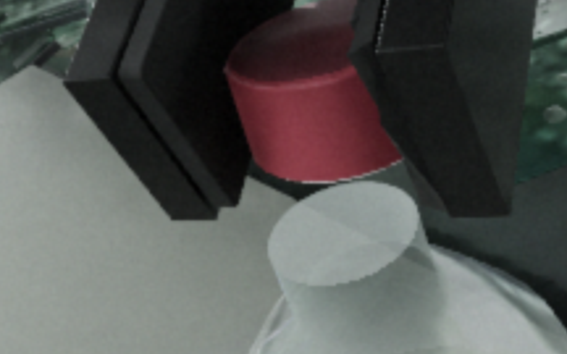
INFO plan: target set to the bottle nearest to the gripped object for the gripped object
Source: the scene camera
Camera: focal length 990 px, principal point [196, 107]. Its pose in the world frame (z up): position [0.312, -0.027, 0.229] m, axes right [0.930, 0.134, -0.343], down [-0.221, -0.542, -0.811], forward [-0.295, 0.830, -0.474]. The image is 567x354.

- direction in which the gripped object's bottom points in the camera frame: [0.31, 0.86, 0.41]
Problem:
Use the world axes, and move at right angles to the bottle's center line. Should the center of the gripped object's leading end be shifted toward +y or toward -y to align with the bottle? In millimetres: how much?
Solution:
+y, 3 mm
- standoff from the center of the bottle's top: 18 mm
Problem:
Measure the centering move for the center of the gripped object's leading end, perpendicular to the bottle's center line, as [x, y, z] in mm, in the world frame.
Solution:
[-6.1, 3.5, 0.0]
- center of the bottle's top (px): [341, 230]
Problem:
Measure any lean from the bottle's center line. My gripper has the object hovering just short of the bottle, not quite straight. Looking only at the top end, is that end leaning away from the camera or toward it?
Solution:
Away from the camera.
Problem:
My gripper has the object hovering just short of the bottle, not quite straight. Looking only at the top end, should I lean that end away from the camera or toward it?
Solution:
Toward the camera.
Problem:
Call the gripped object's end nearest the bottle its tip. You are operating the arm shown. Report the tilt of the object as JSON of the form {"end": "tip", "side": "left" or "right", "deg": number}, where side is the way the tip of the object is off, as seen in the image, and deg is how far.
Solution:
{"end": "tip", "side": "left", "deg": 3}
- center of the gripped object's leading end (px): [348, 131]
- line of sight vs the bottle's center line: 52°
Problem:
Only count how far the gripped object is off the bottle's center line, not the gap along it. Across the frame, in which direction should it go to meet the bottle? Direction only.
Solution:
left
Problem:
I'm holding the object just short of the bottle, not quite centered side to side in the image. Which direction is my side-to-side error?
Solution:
Rightward.
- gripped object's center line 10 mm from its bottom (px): [328, 63]
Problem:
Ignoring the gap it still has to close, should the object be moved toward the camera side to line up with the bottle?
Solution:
No
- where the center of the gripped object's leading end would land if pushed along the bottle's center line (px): [384, 238]
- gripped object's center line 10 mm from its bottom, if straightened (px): [326, 67]
